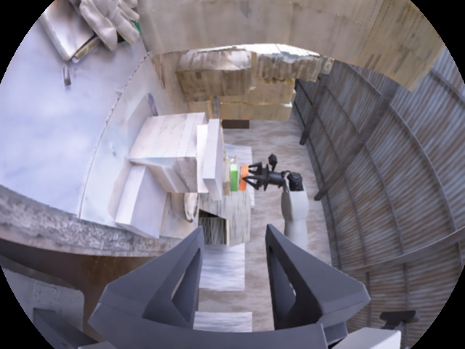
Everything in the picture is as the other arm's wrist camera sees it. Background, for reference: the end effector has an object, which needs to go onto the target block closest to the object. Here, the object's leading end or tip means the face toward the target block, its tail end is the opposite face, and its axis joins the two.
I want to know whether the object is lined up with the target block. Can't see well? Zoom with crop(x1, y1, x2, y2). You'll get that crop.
crop(190, 140, 290, 240)
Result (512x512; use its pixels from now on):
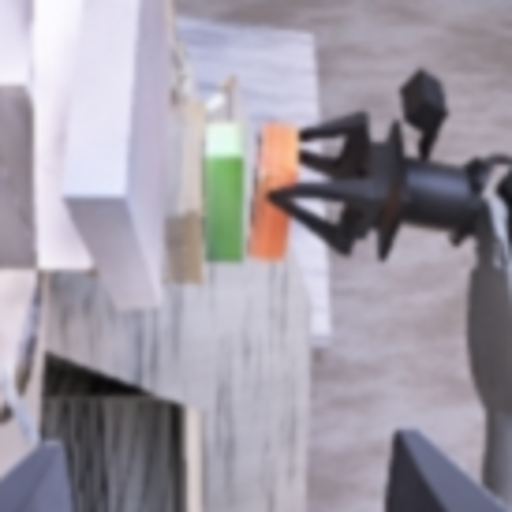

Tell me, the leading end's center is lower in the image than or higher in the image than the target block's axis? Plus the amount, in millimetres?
Can't tell exactly from this view: probably between 9.0 mm higher and 3.0 mm lower. A closer look or another angle would help.

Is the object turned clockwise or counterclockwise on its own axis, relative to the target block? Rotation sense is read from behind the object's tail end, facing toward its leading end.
counterclockwise
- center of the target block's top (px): (243, 192)
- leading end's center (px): (253, 190)
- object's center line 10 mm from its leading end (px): (266, 192)
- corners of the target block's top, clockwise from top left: (244, 121), (244, 154), (243, 263), (243, 224)
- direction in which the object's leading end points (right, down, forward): [-0.99, -0.10, 0.03]

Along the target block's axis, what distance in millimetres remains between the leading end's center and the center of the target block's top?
Can't tell exactly from this far: probably 0 to 54 mm. A closer look would help.
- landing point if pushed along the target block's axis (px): (243, 190)
